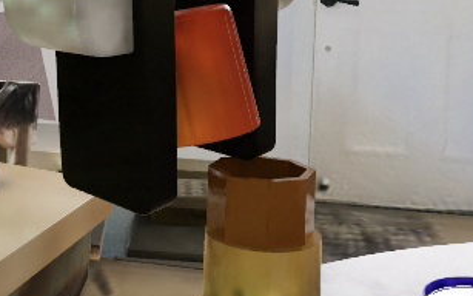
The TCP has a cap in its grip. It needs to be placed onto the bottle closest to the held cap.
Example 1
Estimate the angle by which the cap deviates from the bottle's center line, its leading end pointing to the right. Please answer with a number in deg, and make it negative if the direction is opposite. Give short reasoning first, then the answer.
Leading end at (193, 133)
10 mm back along its center line: (183, 77)
If it were straight, that would be at (195, 76)
The difference has a component of 11.3 px to the left
At about 5.77 px/mm, that's 11.3 / 5.77 = 2.0 mm
Its rear end leans asin(2.0 / 10) = 12° that way, so its leading end points to the right
Answer: 12
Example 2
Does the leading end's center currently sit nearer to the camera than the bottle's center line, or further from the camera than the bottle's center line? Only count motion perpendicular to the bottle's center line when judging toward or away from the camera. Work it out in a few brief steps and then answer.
Leading end at (193, 133), bottle at (261, 167)
Gap along the axis ≈ 6.4 mm
Pushed straight on, it lands at (192, 169)
Its miss has a component of 6.3 px nearer to the camera
Scale that way ≈ 1.42 px/mm
Offset = 6.3 / 1.42 = 4.4 mm
Answer: Nearer
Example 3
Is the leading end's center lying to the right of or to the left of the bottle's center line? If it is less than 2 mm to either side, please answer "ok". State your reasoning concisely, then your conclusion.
Leading end at (193, 133), bottle at (261, 167)
Gap along the axis ≈ 6.4 mm
Pushed straight on, it lands at (192, 169)
Its miss has a component of 68.6 px to the left
Scale that way ≈ 5.73 px/mm
Offset = 68.6 / 5.73 = 12.0 mm
Answer: Left
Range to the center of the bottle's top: 14.1 cm
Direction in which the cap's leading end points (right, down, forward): [0.17, 0.99, 0.02]
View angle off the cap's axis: 80 degrees
